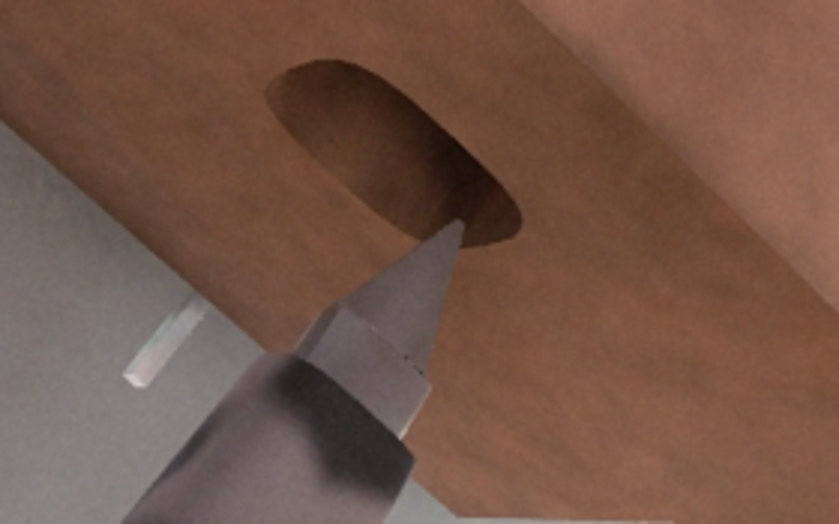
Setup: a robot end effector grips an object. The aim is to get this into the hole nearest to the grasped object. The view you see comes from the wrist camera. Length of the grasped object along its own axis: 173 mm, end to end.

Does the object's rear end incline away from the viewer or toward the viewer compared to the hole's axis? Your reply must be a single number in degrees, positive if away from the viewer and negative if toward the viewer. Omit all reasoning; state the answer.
1
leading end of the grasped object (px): (460, 222)
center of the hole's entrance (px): (390, 158)
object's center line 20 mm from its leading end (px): (301, 462)
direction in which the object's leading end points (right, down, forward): [0.52, -0.68, 0.51]
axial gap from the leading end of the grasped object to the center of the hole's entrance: 1.1 mm
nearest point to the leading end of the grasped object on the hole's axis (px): (382, 170)
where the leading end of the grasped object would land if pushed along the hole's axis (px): (468, 209)
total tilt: 2 degrees
